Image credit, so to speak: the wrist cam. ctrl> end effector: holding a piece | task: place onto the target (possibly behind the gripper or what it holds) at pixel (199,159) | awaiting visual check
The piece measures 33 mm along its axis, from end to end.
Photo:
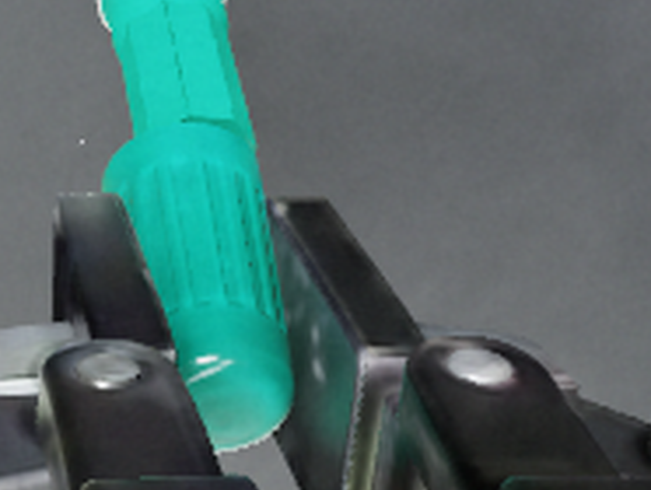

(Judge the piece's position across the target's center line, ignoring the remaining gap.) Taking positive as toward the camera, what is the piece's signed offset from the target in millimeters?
+1.6 mm

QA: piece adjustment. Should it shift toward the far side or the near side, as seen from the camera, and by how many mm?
Far side, 1.6 mm
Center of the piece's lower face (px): (178, 180)
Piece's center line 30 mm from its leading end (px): (214, 392)
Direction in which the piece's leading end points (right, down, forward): [0.01, -0.69, 0.73]
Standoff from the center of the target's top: 4.5 mm
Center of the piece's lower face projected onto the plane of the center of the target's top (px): (173, 153)
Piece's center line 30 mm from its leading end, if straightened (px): (221, 389)
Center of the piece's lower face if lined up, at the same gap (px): (205, 186)
